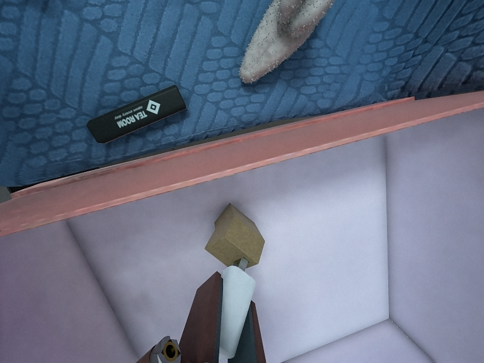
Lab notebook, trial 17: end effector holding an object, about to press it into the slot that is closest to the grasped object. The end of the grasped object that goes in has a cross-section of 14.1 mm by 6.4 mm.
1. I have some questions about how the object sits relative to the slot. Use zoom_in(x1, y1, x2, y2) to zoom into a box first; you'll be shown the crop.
zoom_in(190, 230, 290, 330)
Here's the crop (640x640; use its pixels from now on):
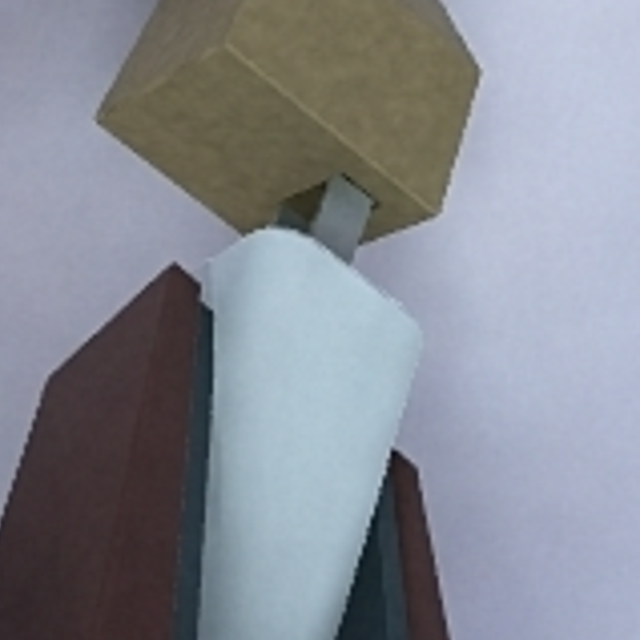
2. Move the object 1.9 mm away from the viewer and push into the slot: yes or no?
No. Tilt the object's tail end 3 deg away from the viewer, pivoting on its leading end. Turn it 5 deg clockwise, as seen from its tail end. Then make that move, and push it straight in.
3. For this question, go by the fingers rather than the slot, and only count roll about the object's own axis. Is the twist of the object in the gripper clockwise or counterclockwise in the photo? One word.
counterclockwise
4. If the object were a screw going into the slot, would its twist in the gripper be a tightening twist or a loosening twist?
It would be a loosening twist of 7 degrees.
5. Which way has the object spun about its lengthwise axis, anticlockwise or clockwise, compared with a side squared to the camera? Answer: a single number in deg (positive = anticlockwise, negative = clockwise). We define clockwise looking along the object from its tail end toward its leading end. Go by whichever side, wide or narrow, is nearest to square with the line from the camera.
-22
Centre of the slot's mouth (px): x=329, y=203
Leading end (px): x=325, y=203
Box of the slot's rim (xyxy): [277, 173, 383, 232]
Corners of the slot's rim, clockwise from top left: x=277, y=201, x=343, y=173, x=383, y=205, x=315, y=232
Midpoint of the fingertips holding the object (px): x=233, y=443
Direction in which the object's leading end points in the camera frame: [0.33, -0.53, 0.78]
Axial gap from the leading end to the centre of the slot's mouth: 1.3 mm
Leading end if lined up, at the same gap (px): x=326, y=212
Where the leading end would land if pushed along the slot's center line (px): x=329, y=195
